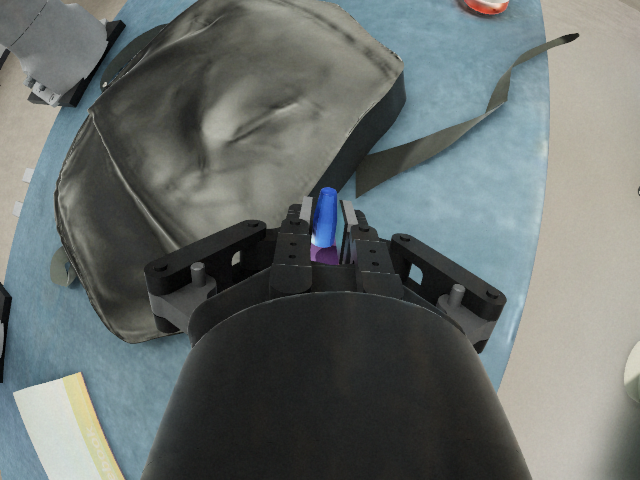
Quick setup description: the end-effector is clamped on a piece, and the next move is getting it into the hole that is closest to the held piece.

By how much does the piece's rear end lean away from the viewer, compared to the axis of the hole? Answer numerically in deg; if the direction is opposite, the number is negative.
+1.9
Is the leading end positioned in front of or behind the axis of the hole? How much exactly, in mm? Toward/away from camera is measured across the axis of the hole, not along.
Behind, 0.4 mm
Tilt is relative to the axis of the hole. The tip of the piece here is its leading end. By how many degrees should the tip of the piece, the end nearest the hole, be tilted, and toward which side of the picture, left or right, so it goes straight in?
15.5° to the right
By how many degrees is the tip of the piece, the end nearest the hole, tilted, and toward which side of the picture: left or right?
15.5° to the left
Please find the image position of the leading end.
[322, 240]
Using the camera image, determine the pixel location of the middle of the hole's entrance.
[330, 255]
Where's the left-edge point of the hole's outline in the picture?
[315, 258]
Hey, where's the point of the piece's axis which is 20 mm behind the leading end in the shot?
[326, 211]
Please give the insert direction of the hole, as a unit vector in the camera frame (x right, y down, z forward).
[0.16, 0.76, 0.63]
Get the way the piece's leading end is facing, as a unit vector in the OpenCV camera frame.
[-0.10, 0.80, 0.59]
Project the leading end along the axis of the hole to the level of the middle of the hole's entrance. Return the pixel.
[325, 256]
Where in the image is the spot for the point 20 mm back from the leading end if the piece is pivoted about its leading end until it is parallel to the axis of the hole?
[316, 213]
